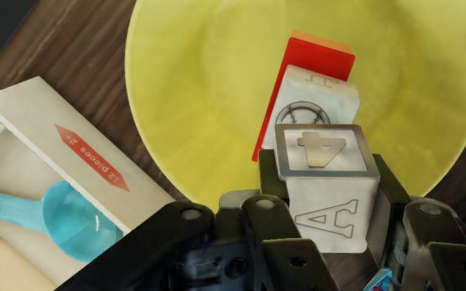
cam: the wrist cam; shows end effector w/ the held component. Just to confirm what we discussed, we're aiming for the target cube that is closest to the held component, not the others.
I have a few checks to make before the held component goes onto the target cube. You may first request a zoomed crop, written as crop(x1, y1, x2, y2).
crop(220, 10, 450, 240)
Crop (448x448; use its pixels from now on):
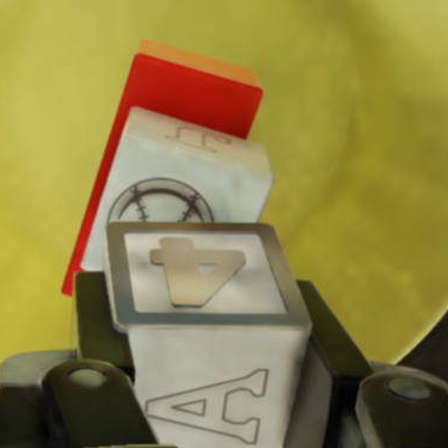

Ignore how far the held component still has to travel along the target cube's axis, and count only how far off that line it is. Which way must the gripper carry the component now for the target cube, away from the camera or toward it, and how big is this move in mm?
Toward the camera, 7 mm.

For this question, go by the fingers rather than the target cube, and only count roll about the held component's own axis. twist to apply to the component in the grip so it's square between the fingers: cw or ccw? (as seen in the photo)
cw

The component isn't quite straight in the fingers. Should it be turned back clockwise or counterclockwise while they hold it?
It should be turned back clockwise, 3 degrees.

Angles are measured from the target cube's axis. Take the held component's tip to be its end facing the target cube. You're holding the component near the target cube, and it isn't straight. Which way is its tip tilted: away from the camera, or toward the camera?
toward

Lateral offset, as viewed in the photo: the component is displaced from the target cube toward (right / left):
Right

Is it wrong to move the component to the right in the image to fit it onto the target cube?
Yes

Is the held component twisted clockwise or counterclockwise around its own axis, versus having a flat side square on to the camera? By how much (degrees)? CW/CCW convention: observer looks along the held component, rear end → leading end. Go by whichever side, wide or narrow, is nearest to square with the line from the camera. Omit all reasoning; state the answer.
clockwise, 16°

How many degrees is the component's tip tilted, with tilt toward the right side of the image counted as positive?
-9°

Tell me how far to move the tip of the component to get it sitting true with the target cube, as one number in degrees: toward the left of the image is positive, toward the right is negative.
-9°

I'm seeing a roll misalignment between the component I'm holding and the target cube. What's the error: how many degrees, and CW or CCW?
14° CCW

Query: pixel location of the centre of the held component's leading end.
(181, 292)

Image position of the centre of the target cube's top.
(173, 226)

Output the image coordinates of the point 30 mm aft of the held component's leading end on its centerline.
(206, 400)

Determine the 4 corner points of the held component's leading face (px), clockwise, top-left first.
(104, 220), (273, 220), (251, 358), (97, 358)

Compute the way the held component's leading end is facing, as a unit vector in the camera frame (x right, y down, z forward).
[0.01, -0.53, 0.85]

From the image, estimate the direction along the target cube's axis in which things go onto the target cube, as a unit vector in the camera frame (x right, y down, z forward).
[0.17, -0.33, 0.93]

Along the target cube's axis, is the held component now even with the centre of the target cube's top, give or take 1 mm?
no

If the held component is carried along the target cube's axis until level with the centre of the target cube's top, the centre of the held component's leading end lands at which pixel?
(182, 263)

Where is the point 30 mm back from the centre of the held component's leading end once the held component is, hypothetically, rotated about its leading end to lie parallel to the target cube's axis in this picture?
(177, 362)
